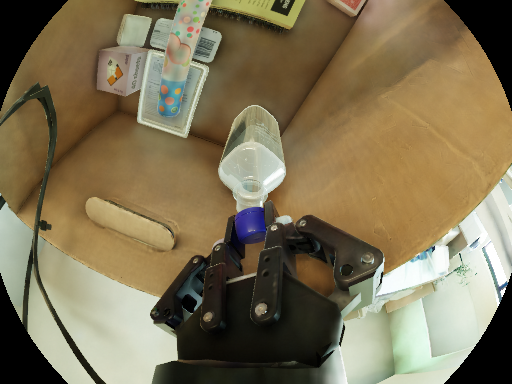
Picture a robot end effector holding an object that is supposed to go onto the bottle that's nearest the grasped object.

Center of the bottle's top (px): x=249, y=209
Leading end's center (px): x=251, y=214
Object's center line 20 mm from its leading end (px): x=256, y=236
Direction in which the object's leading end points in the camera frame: [-0.23, -0.81, 0.53]
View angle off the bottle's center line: 50.2°
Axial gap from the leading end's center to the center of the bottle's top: 6.2 mm
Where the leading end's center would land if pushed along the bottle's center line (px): x=251, y=209

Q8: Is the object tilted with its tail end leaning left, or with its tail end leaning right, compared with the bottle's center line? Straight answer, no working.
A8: Right

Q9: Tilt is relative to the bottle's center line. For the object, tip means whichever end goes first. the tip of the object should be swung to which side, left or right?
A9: right

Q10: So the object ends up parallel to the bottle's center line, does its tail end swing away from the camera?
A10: No

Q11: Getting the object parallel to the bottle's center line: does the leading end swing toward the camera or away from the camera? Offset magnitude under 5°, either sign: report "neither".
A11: Away
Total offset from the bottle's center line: 1.7 mm
